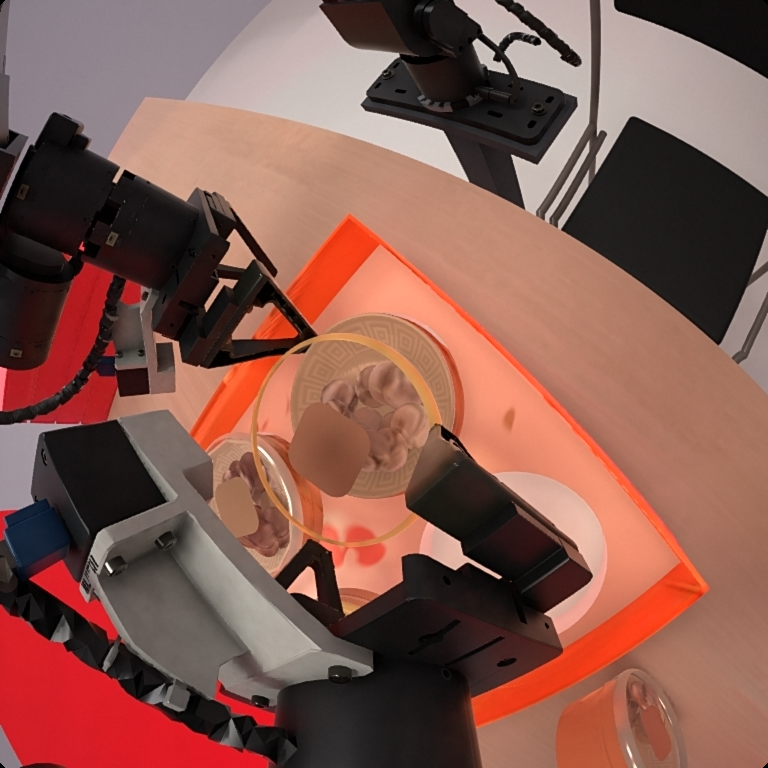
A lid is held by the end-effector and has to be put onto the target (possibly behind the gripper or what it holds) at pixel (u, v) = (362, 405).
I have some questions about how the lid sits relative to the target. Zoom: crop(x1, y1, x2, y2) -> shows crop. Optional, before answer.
crop(200, 250, 590, 640)
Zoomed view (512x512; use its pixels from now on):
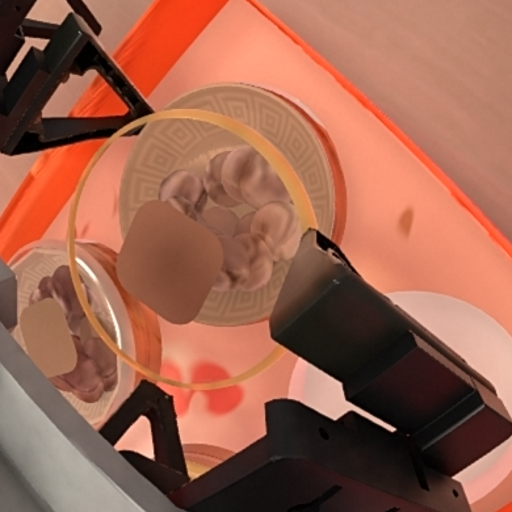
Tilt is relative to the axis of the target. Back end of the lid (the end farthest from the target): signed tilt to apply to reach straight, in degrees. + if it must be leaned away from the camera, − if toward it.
4°
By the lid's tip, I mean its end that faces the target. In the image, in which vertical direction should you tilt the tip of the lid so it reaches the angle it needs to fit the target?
Down
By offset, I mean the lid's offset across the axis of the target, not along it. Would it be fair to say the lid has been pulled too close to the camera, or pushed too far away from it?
pushed
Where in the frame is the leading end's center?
(188, 250)
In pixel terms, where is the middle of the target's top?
(213, 203)
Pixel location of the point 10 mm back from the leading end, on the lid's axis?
(176, 253)
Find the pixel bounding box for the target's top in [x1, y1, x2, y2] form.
[119, 82, 333, 326]
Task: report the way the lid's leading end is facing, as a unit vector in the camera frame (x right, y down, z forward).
[0.38, 0.01, 0.93]
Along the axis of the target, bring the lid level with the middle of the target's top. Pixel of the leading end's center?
(207, 248)
